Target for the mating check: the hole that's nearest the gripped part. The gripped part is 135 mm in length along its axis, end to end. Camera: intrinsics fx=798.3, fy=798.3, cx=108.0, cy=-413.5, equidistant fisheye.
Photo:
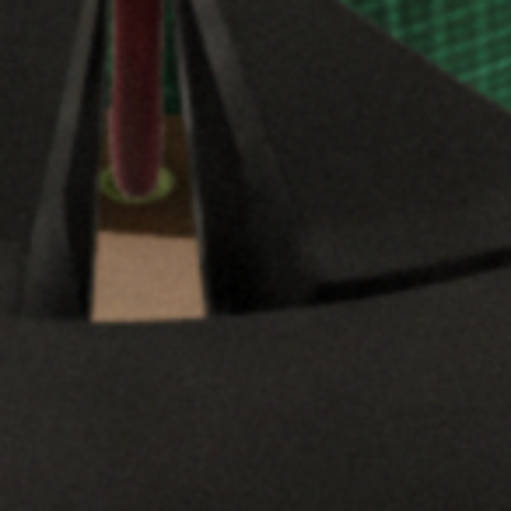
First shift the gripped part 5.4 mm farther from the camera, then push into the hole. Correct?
No. Swing the gripped part's back end 4.4° farther from the camera, pivoting on its leading end. Then make that move, and push it straight in.
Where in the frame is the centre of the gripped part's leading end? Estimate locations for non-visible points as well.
(136,191)
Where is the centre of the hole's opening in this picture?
(136,181)
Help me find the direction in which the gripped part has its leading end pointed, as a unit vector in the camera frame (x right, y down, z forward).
[0.01, 0.99, 0.15]
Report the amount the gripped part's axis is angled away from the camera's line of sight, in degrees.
38.0
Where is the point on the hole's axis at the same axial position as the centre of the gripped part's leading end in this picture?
(136,172)
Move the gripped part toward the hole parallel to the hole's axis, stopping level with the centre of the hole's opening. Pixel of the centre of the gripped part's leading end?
(136,200)
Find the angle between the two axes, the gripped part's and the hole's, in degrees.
4.4
